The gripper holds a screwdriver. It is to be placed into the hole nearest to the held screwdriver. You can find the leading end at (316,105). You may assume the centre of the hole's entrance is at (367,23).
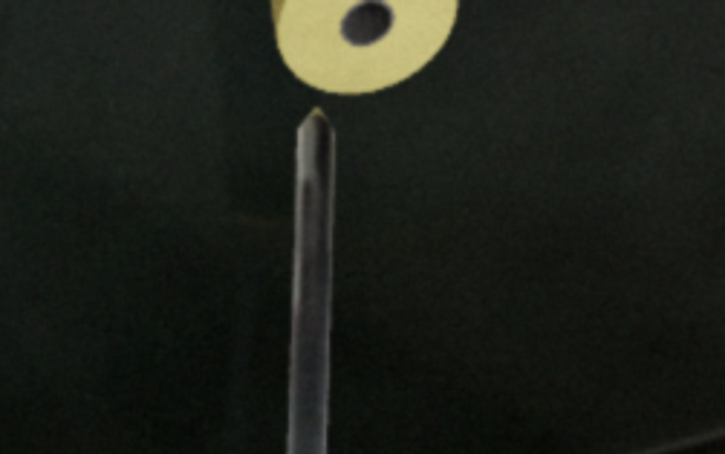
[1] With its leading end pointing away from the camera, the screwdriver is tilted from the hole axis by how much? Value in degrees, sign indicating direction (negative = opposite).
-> +3

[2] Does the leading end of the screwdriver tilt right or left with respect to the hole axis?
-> Right

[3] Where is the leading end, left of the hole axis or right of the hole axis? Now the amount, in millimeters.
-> Left, 6.0 mm

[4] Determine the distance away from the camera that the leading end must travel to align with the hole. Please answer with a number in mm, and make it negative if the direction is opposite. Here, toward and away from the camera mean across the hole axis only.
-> -2.4

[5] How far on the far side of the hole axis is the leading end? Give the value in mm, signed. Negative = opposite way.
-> +2.4

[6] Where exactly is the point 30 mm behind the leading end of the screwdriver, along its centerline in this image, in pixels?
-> (310,393)

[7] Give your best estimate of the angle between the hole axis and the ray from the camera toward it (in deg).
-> 50 degrees

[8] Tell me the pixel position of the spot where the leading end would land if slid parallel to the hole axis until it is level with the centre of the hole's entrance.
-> (309,58)
